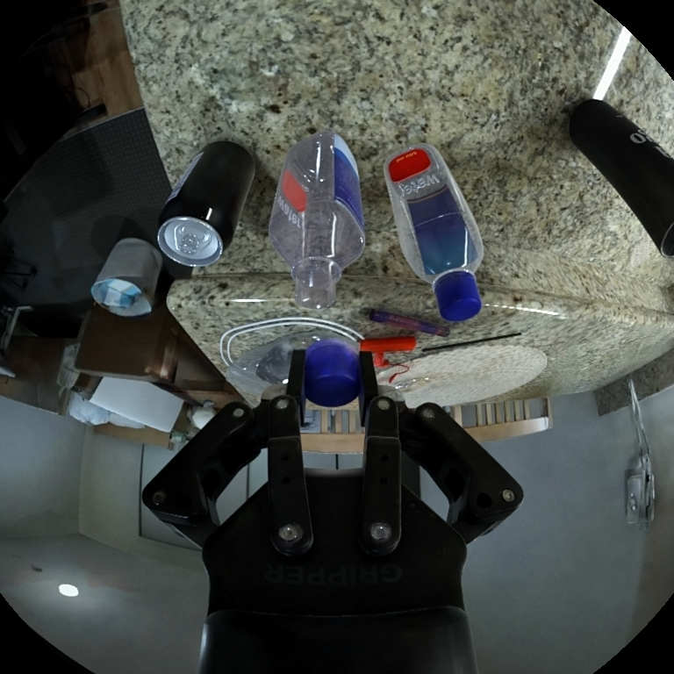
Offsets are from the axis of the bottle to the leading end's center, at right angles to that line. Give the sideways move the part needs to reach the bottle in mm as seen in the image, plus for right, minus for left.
-9.8 mm
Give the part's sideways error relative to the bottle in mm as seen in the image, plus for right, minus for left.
+9.8 mm
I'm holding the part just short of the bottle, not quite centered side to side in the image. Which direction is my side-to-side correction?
Leftward.
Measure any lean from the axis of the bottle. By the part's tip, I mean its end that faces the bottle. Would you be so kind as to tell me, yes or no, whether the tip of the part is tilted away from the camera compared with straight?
Yes
